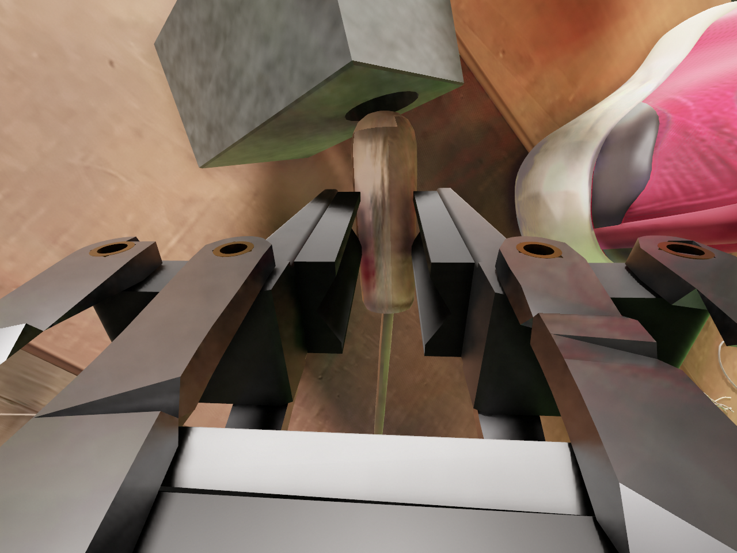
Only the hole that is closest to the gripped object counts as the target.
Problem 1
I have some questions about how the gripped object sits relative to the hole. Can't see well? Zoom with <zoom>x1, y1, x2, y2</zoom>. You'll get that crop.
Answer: <zoom>200, 30, 530, 360</zoom>
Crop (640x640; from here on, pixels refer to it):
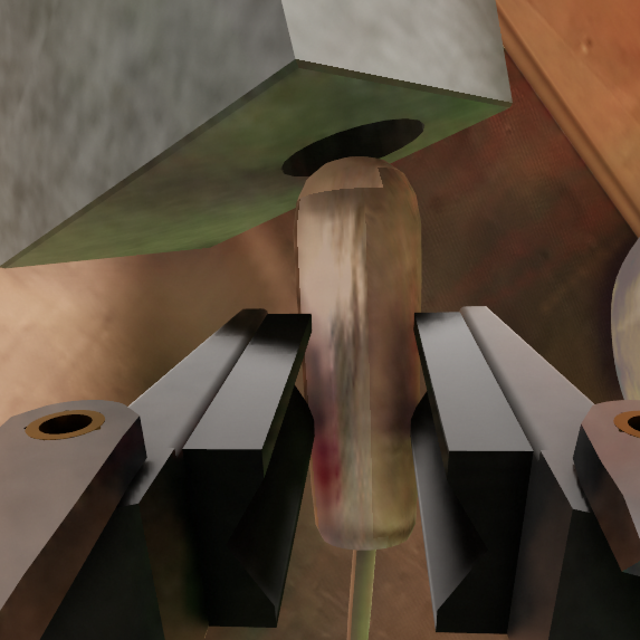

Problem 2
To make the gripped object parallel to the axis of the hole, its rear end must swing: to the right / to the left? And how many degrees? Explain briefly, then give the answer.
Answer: Leading end at [354, 161]
50 mm back along its center line: [363, 448]
If it were straight, that would be at [418, 440]
The difference has a component of 55.1 px to the left
At about 5.29 px/mm, that's 55.1 / 5.29 = 10.4 mm
Its rear end leans asin(10.4 / 50) = 12° that way, so its leading end points to the right
Answer: 12 deg right

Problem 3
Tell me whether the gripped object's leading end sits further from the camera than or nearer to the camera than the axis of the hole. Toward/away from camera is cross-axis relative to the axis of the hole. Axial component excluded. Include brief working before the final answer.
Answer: Leading end at [354, 161], hole at [352, 150]
Gap along the axis ≈ 1.0 mm
Pushed straight in, it lands at [353, 154]
Its miss has a component of 4.9 px further from the camera
Scale that way ≈ 1.51 px/mm
Offset = 4.9 / 1.51 = 3.2 mm
Answer: Further

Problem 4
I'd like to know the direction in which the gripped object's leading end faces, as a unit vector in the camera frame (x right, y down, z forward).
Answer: [-0.04, -0.97, -0.25]

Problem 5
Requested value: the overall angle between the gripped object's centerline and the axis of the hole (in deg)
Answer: 12
